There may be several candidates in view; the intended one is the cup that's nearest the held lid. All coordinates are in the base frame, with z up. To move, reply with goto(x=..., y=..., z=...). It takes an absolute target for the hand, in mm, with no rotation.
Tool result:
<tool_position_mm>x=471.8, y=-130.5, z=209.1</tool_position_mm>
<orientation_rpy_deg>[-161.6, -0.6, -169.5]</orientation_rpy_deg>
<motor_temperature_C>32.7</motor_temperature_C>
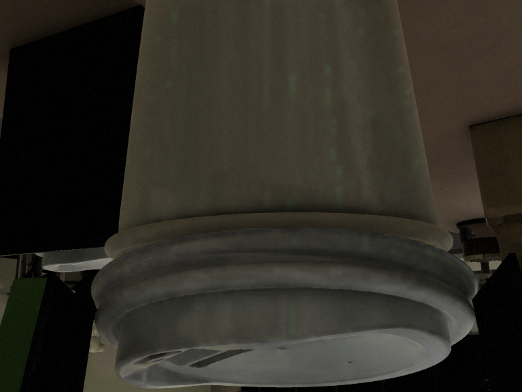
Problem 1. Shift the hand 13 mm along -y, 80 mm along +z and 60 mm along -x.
goto(x=411.8, y=-143.5, z=289.1)
